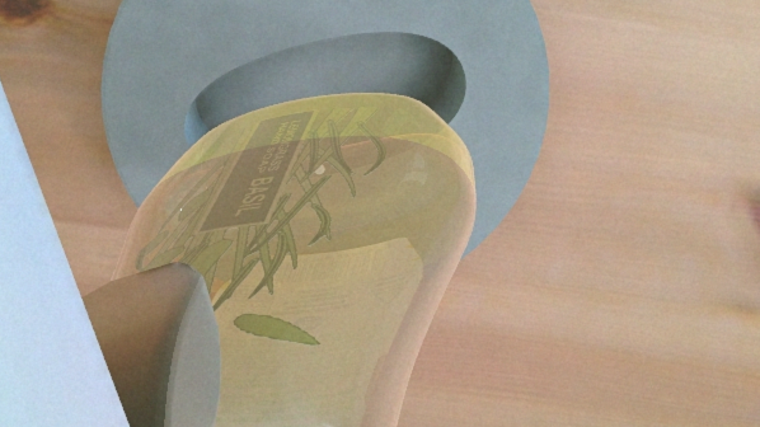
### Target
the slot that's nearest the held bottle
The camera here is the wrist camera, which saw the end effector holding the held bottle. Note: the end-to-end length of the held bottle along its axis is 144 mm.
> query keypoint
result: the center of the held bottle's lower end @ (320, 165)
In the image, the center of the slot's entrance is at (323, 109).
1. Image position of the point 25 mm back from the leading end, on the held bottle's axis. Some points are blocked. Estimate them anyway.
(301, 210)
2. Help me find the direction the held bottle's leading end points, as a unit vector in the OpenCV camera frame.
[0.21, -0.42, 0.88]
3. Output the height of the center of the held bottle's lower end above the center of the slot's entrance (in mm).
29.9
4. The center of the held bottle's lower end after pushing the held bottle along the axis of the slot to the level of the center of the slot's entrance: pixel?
(320, 124)
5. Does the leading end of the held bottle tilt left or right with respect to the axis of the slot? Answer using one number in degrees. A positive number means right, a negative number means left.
10
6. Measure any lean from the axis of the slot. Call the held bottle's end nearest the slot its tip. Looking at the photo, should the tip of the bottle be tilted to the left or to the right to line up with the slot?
To the left.
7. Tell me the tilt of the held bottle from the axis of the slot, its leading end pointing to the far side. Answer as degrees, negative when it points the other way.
-3
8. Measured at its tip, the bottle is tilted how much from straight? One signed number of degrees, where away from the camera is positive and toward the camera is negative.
-3°
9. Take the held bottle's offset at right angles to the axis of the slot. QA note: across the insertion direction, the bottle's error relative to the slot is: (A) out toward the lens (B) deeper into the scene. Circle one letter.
B
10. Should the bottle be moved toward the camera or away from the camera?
toward the camera
